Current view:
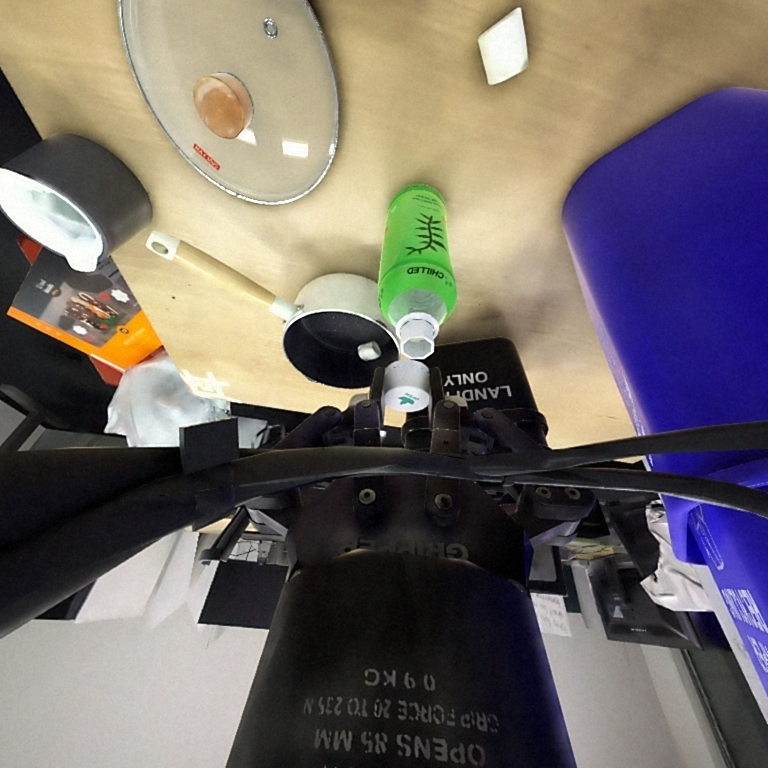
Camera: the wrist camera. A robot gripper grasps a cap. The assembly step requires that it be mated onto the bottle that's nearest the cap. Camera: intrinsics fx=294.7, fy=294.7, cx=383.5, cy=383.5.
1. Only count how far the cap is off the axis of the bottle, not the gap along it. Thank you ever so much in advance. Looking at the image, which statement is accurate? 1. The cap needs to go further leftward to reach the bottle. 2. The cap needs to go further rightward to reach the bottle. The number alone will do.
2
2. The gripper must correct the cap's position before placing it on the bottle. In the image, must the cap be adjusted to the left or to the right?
To the right
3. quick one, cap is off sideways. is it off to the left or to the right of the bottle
to the left
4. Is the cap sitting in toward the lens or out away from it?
in
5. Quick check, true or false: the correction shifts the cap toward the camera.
False
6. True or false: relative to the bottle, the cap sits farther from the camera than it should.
False
